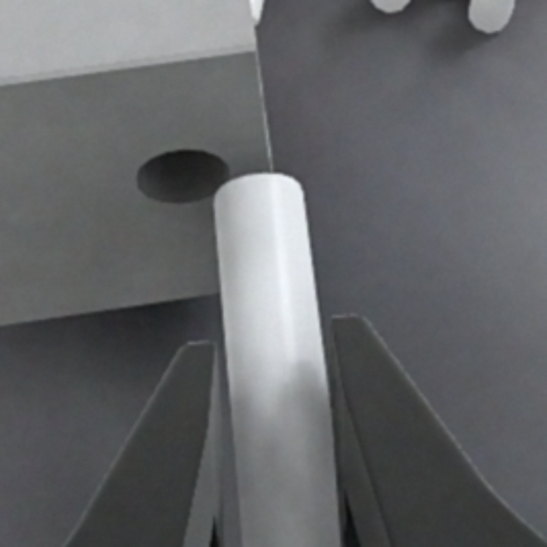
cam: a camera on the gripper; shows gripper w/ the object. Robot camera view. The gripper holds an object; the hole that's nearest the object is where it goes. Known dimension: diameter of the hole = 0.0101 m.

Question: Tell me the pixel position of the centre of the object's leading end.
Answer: [258, 192]

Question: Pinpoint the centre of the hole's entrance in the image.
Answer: [182, 177]

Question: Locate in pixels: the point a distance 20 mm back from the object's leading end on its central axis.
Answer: [277, 379]

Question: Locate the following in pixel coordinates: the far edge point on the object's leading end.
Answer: [258, 210]

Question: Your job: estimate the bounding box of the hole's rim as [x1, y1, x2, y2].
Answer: [135, 149, 229, 203]

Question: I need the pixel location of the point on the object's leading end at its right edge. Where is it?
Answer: [302, 187]

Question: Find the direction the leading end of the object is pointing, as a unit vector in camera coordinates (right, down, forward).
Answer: [-0.12, -0.83, 0.54]

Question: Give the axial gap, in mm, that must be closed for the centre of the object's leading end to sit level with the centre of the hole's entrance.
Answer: 3 mm

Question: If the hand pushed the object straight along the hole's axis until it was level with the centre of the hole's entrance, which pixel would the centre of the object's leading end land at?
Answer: [255, 170]

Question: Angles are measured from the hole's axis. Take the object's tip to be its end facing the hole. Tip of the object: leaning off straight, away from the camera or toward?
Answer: Toward

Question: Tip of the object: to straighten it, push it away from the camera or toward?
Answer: Away

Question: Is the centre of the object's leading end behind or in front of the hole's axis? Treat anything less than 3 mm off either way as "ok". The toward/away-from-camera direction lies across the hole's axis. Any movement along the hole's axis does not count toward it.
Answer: ok
